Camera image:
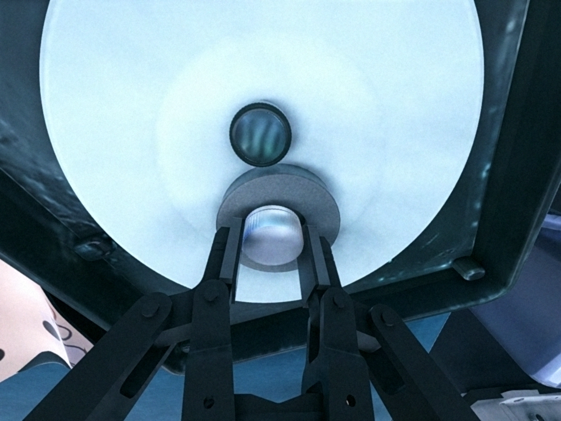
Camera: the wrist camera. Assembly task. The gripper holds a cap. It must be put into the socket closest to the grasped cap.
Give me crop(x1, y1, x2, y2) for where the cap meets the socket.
crop(220, 150, 340, 270)
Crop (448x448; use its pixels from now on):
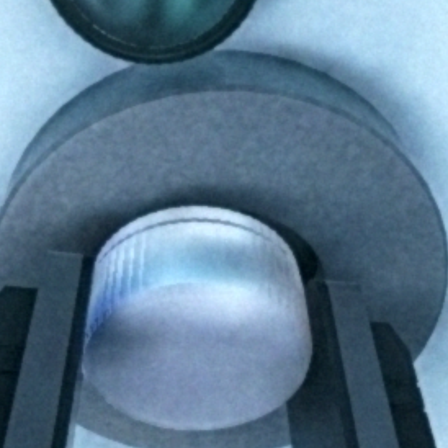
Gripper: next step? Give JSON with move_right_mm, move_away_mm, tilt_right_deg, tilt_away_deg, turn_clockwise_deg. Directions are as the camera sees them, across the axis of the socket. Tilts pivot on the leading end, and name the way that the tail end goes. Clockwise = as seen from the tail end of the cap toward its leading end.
{"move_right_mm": 3.7, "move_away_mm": 6.6, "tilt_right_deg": 2, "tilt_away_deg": -10, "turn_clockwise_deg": 0}
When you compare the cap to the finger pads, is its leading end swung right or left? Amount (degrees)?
0 degrees
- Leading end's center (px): [196, 282]
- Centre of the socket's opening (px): [220, 302]
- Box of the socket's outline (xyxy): [112, 210, 328, 381]
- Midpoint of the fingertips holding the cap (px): [196, 339]
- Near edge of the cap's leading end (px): [189, 204]
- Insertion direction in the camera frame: [-0.06, -0.54, 0.84]
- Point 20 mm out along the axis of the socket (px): [228, 388]
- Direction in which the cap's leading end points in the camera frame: [-0.03, -0.67, 0.74]
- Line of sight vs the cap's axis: 46 degrees
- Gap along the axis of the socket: 3 mm
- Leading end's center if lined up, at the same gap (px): [221, 313]
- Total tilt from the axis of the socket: 10 degrees
